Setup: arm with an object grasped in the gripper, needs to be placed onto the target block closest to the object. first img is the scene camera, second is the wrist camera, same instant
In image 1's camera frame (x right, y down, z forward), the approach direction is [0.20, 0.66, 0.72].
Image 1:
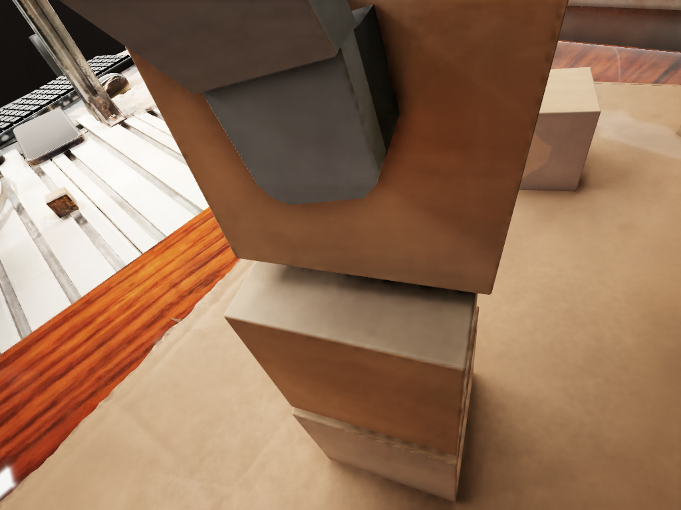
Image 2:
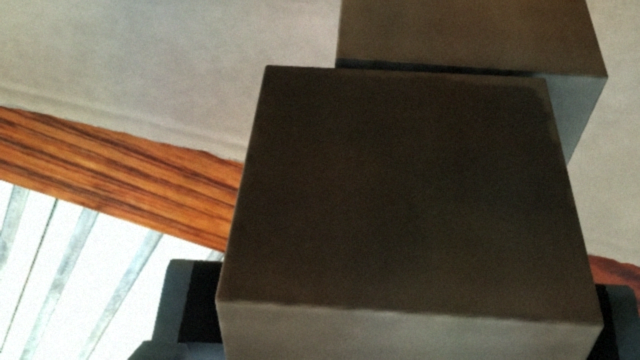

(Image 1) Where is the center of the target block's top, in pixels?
(364, 245)
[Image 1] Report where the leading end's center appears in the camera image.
(378, 195)
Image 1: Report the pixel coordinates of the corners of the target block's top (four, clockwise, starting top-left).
(306, 174), (492, 182), (466, 371), (219, 318)
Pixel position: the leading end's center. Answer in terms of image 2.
(393, 174)
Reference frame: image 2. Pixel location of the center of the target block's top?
(447, 160)
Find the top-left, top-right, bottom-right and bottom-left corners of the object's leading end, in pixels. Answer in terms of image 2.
(264, 63), (546, 76), (493, 260), (277, 247)
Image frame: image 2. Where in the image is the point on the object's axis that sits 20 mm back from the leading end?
(392, 239)
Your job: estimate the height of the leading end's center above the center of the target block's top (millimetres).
7
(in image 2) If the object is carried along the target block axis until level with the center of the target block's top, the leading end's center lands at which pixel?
(393, 153)
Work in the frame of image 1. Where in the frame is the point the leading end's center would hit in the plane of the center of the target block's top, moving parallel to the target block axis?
(381, 212)
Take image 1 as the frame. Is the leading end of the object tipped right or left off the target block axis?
Left
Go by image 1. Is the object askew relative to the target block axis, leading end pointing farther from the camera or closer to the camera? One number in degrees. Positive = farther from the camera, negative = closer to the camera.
1
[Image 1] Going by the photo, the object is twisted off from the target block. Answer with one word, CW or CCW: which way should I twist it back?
CW
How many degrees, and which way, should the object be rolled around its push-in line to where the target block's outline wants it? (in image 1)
2° clockwise.
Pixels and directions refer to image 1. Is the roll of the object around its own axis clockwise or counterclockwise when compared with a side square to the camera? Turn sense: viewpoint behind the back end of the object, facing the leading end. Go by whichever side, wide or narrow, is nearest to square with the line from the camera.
Clockwise
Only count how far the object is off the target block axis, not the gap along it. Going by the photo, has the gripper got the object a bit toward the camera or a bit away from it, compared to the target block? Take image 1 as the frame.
A bit away from the camera, 12 mm.
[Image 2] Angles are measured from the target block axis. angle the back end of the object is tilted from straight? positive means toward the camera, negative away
+4°
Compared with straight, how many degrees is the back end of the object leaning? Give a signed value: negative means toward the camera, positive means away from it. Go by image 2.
-4°
